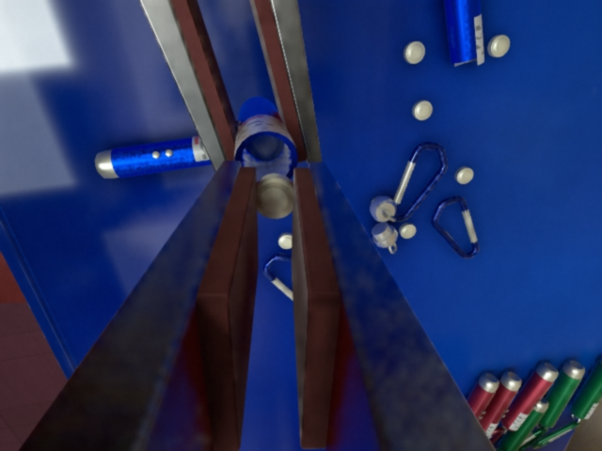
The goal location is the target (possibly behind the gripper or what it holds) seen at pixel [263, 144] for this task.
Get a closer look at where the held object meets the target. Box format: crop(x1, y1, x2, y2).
crop(190, 110, 350, 270)
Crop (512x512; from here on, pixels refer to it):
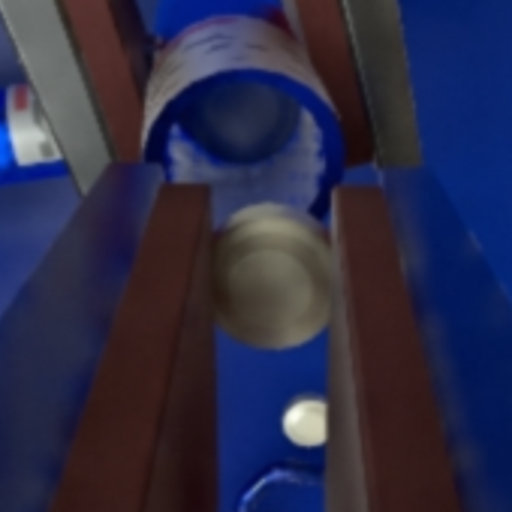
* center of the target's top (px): [235, 110]
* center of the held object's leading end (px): [272, 268]
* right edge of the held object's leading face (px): [342, 262]
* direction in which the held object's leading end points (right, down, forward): [-0.04, -0.44, 0.90]
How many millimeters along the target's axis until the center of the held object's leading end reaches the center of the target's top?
Hard to tell when looking along the axis: probably 8 to 19 mm. A look from the side would settle it.
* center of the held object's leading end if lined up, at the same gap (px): [242, 177]
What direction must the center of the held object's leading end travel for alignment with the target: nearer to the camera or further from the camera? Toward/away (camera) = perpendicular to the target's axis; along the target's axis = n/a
nearer
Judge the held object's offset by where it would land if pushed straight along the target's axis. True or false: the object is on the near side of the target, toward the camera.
False
